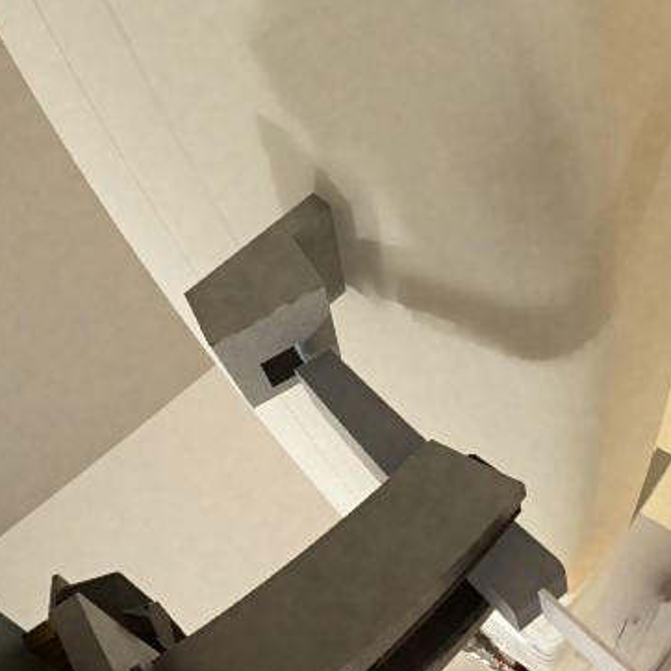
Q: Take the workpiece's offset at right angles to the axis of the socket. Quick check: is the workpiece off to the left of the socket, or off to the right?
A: It's off to the right.

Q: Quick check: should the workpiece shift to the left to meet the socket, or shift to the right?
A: It should shift to the left.

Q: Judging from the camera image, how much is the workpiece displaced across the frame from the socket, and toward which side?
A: 7 mm toward the right

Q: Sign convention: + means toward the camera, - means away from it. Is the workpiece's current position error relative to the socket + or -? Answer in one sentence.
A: The error is -.

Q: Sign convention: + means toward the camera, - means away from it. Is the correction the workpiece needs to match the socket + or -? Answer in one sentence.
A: The correction is +.

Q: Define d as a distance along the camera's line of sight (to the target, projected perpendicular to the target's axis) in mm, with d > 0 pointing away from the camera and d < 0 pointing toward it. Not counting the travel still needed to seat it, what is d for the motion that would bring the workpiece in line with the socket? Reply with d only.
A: -5

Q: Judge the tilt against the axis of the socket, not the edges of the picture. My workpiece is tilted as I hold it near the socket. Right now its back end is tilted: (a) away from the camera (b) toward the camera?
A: b

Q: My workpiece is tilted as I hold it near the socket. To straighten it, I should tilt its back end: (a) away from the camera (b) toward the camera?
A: a

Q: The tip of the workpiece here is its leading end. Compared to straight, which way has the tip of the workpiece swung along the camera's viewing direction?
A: Away from the camera
